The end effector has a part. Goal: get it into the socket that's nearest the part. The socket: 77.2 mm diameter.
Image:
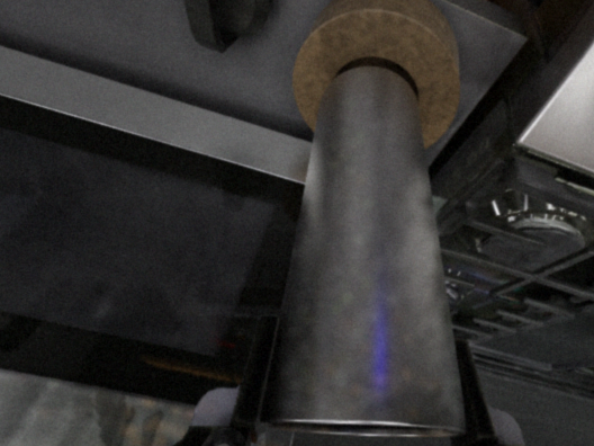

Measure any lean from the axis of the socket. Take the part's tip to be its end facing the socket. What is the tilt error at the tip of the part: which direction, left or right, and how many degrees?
Left, 7°

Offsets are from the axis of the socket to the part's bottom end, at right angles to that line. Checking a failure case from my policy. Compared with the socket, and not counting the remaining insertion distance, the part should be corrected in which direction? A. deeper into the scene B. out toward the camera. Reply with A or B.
A

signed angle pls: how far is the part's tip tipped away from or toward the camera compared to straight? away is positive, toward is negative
+4°

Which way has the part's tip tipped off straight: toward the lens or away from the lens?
Away from the lens, by 4°.
